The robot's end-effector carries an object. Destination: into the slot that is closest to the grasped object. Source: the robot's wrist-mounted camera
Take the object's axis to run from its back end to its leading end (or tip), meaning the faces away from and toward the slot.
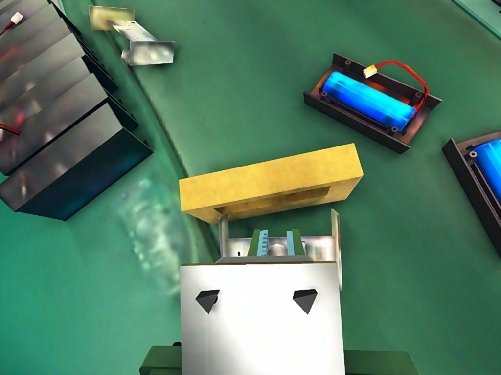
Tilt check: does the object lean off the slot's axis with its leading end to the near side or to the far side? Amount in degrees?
21° to the near side
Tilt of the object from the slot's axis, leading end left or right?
right
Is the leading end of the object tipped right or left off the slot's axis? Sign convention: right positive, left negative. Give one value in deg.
7
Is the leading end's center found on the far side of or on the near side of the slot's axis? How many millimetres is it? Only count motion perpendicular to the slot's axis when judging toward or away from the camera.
Hard to tell from this view: probably between 5.0 mm to the near side and 6.0 mm to the far side. A closer look or another angle would help.
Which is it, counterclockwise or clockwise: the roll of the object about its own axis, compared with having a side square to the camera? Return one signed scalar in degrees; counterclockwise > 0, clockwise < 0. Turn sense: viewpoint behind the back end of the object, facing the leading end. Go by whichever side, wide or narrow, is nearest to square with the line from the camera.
3
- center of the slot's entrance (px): (272, 201)
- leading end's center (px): (277, 213)
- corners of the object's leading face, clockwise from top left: (218, 218), (225, 213), (332, 208), (339, 214)
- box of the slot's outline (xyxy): [213, 185, 330, 214]
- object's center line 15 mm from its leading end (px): (278, 237)
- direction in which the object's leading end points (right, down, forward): [-0.06, -1.00, -0.06]
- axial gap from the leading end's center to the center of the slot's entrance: 8.8 mm
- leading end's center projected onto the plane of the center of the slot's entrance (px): (274, 199)
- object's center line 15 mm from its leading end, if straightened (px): (281, 238)
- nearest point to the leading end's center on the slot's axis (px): (274, 215)
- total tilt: 22°
